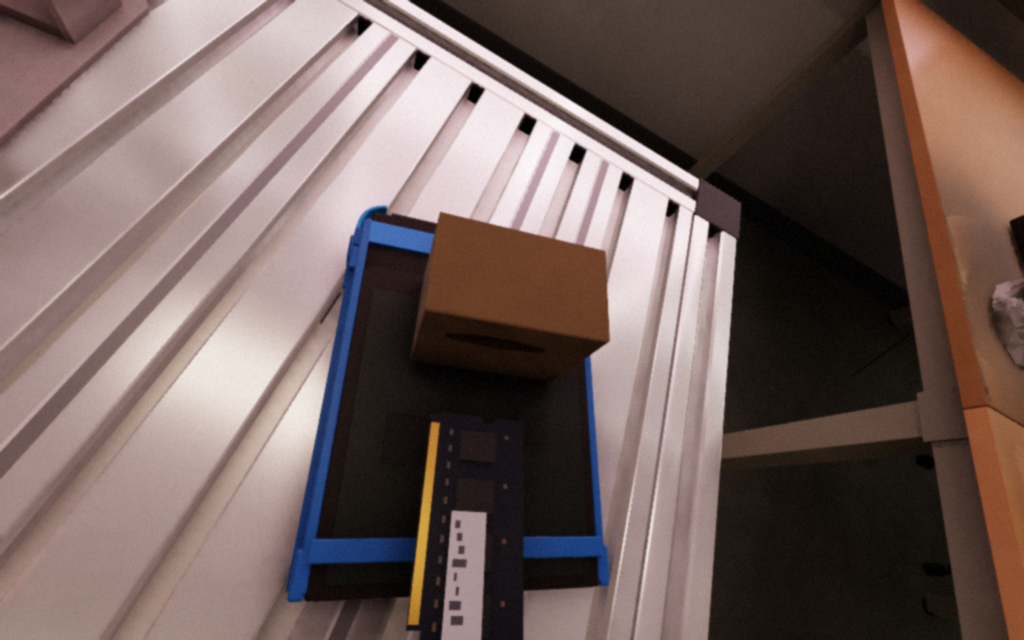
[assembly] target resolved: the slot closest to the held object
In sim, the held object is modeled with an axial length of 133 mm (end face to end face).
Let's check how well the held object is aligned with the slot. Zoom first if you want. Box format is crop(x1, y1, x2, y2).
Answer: crop(260, 130, 770, 640)
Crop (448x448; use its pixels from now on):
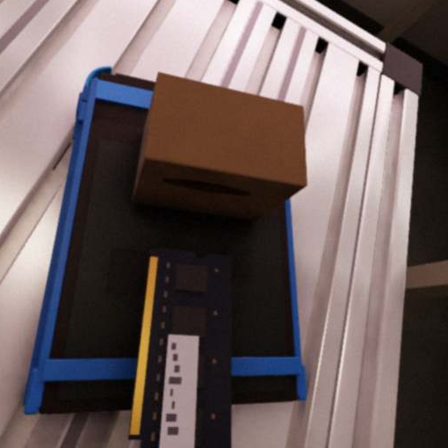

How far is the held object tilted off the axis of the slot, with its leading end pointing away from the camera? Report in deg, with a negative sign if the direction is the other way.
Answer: 6.2

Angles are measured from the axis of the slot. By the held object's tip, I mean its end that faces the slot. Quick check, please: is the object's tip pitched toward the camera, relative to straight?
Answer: No

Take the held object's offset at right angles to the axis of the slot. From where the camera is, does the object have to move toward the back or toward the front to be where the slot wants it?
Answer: front

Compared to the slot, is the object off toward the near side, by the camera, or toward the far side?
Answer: Toward the far side, 1.7 mm.

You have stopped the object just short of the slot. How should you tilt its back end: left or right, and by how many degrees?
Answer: Left, 1.6°

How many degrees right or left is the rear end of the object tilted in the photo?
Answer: 1.6° right.

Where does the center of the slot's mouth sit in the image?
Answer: (208, 187)

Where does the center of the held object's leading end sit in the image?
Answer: (191, 252)

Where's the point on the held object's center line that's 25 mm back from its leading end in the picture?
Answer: (187, 326)

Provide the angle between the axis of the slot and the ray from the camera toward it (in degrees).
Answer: 68.0

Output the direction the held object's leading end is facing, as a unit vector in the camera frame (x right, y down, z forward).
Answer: [0.02, -0.85, 0.52]

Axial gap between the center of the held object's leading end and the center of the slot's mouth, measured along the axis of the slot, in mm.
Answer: 25.2 mm

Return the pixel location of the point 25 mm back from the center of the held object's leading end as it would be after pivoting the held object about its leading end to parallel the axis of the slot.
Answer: (185, 326)

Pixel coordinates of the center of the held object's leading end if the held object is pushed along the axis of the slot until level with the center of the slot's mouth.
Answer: (197, 188)
